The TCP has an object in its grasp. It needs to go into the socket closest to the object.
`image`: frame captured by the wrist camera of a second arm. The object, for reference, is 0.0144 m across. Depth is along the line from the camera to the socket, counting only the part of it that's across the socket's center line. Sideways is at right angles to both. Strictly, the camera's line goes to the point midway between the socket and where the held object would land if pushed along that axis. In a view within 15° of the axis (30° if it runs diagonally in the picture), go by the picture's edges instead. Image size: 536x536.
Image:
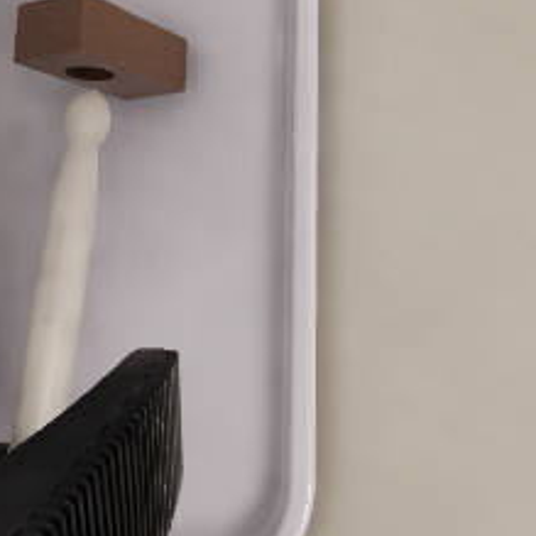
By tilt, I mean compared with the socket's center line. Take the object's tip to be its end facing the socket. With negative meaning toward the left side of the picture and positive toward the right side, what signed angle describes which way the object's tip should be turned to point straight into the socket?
-4°
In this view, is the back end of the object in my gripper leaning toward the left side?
Yes
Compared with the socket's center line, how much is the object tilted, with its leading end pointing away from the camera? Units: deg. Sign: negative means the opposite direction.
-2
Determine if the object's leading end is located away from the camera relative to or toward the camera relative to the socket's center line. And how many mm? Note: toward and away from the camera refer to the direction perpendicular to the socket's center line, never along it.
Can't tell exactly from this view: probably between 13 mm toward and 0 mm. A closer look or another angle would help.
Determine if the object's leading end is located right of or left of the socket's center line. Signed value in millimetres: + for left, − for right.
-1
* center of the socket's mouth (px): [89, 73]
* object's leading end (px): [90, 90]
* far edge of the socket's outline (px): [89, 80]
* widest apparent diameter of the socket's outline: 51 px
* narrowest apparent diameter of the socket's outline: 14 px
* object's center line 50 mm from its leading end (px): [66, 248]
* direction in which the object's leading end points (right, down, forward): [0.07, -0.97, 0.22]
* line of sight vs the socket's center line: 73°
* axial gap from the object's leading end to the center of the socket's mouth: 7 mm
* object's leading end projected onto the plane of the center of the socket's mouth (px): [92, 70]
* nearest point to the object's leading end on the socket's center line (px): [88, 93]
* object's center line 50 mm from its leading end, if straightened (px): [79, 249]
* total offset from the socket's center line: 4 mm
